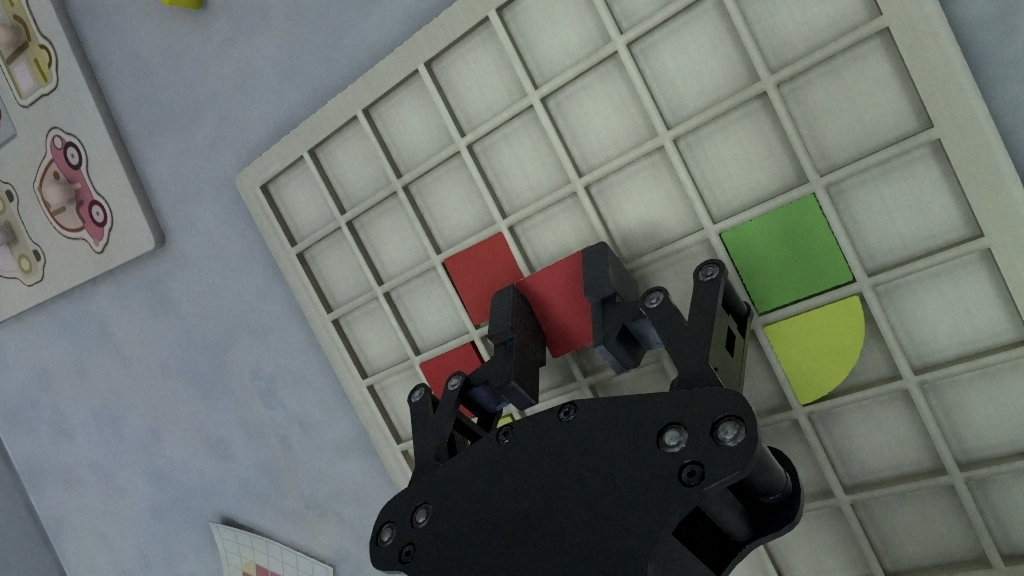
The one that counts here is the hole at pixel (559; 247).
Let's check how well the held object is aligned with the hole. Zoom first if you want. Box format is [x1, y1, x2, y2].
[430, 110, 750, 430]
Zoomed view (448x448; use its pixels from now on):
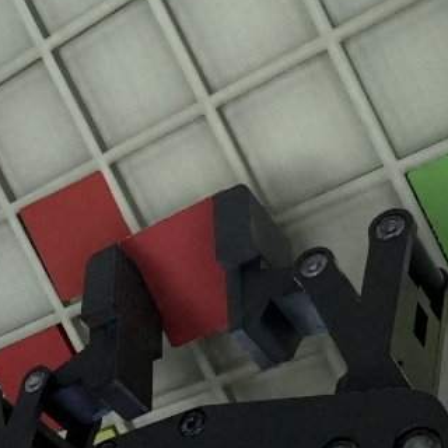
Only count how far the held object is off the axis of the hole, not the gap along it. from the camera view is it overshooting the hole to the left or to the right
to the right
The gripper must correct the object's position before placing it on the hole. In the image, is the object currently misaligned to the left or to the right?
To the right
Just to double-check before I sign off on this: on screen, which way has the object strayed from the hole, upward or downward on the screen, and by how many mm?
Downward, 12.3 mm
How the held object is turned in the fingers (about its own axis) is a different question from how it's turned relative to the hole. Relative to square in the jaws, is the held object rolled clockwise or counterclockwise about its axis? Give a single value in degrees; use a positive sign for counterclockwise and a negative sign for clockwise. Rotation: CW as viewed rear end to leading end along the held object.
1
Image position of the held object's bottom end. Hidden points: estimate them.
(201, 268)
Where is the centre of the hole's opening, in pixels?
(181, 192)
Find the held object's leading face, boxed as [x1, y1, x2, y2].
[123, 187, 283, 344]
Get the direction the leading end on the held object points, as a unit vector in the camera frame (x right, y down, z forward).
[0.37, -0.22, 0.91]
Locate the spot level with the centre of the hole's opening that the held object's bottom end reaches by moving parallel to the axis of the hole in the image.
(221, 249)
